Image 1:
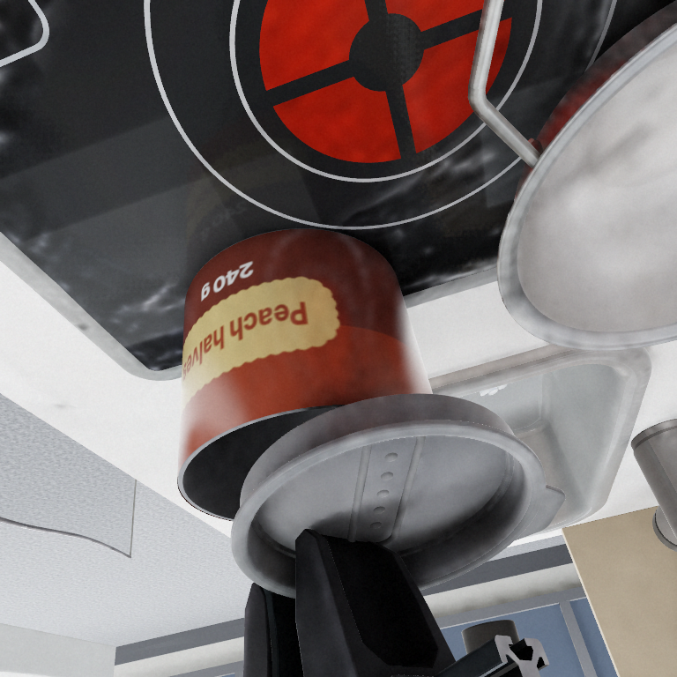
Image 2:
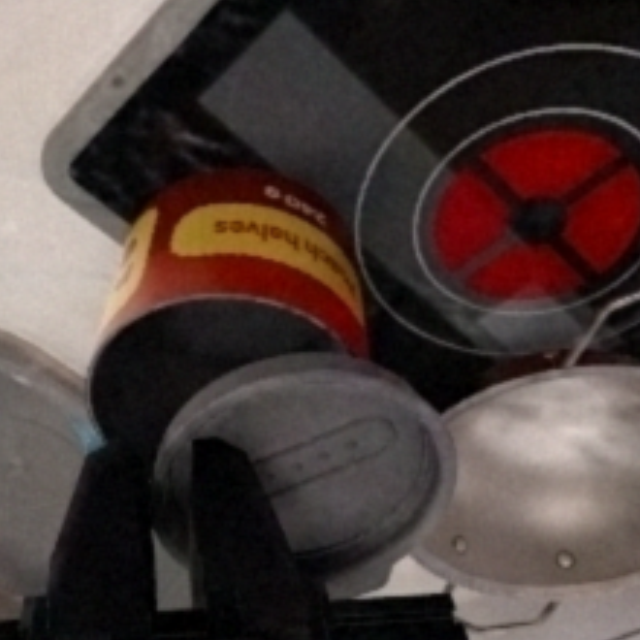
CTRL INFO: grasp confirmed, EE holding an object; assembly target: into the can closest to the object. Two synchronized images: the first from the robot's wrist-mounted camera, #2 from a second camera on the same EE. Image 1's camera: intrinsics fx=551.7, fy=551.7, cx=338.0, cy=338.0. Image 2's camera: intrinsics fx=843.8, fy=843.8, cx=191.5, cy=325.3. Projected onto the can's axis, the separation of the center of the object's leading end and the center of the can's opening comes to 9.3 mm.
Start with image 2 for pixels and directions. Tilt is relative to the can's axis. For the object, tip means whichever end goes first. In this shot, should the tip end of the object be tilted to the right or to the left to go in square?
It should be tilted to the right.

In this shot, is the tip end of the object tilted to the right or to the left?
It's tilted to the left.

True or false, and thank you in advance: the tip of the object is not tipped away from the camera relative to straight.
False

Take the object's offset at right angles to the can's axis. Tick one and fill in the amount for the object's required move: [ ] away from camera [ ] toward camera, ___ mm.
Toward camera, 6.5 mm

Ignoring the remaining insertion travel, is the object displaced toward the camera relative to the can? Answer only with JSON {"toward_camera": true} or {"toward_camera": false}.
{"toward_camera": false}
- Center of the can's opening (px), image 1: (316, 475)
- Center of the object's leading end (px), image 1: (381, 487)
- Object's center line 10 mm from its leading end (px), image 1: (392, 528)
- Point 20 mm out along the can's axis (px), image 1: (327, 559)
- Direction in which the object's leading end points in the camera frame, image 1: [-0.16, -0.65, 0.74]
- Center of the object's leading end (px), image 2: (295, 462)
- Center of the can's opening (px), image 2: (227, 408)
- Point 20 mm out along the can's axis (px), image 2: (221, 476)
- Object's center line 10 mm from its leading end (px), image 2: (303, 495)
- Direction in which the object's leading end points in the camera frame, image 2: [-0.08, -0.56, 0.82]
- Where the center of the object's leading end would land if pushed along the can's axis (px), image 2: (295, 432)
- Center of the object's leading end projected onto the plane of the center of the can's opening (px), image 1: (373, 449)

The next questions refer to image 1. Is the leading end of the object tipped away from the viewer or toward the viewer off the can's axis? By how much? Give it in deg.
11° away

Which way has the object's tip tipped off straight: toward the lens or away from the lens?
Away from the lens, by 11°.

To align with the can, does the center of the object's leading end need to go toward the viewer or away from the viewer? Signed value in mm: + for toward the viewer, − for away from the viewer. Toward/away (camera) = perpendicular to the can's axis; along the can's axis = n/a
-8.9
